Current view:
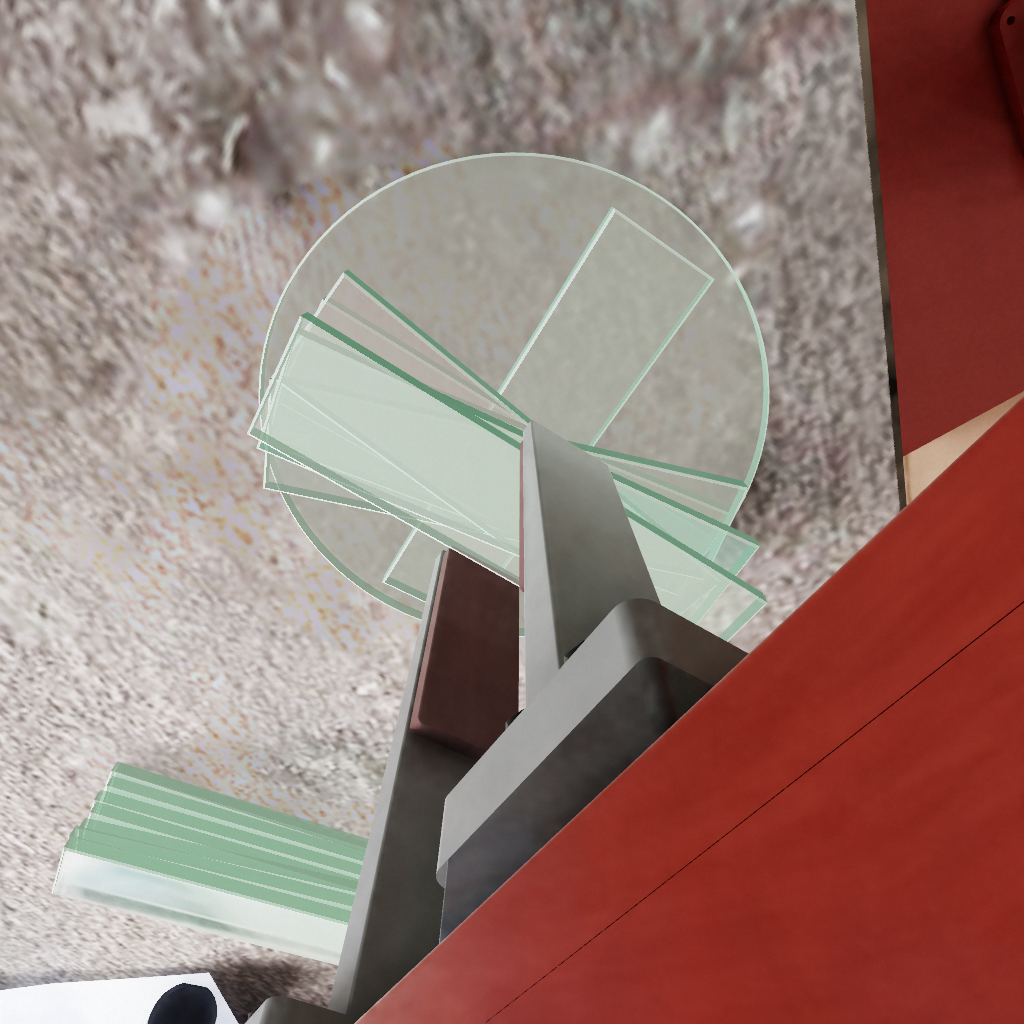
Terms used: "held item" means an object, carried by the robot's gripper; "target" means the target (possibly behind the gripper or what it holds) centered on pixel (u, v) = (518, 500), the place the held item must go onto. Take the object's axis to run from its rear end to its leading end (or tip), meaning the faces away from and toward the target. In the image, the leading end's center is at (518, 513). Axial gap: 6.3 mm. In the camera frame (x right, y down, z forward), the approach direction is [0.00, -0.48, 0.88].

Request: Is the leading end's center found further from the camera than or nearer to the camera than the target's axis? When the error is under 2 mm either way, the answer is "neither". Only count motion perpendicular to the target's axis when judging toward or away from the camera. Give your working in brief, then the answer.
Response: Leading end at (518, 513), target at (518, 500)
Gap along the axis ≈ 6.3 mm
Pushed straight on, it lands at (518, 500)
Its miss has a component of 0.5 px further from the camera
Scale that way ≈ 3.67 px/mm
Offset = 0.5 / 3.67 = 0.1 mm
Answer: neither
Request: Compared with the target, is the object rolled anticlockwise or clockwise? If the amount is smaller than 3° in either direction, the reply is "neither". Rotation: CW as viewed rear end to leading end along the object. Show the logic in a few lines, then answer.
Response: Across its leading end, its midline runs from (280, 372) to (721, 633)
Matched to the target, that would run from (270, 397) to (737, 615)
So it's rolled about 6° clockwise
Answer: Clockwise
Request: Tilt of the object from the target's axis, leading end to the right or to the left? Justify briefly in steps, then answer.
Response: Leading end at (518, 513)
10 mm back along its center line: (516, 534)
If it were straight, that would be at (519, 535)
The difference has a component of 2.9 px to the left
At about 4.58 px/mm, that's 2.9 / 4.58 = 0.6 mm
Its rear end leans asin(0.6 / 10) = 3° that way, so its leading end points to the right
Answer: Right
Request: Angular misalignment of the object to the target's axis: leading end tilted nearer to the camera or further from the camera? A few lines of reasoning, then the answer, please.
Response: If it were straight, the object would be seen about 29° from end-on
It's seen about 27° from end-on
Its rear end leans 29 - 27 = 2° nearer to the camera, so its leading end points further from the camera
Answer: Further
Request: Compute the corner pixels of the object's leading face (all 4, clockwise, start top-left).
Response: (307, 311), (762, 592), (683, 670), (255, 427)
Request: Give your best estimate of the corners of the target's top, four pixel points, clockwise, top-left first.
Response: (291, 330), (762, 546), (694, 631), (253, 449)
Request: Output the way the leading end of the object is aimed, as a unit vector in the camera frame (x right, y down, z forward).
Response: [0.06, -0.45, 0.89]
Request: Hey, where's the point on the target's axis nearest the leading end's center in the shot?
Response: (519, 512)
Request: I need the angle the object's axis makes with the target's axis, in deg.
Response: 4
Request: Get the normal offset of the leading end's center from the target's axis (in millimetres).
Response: 0.1
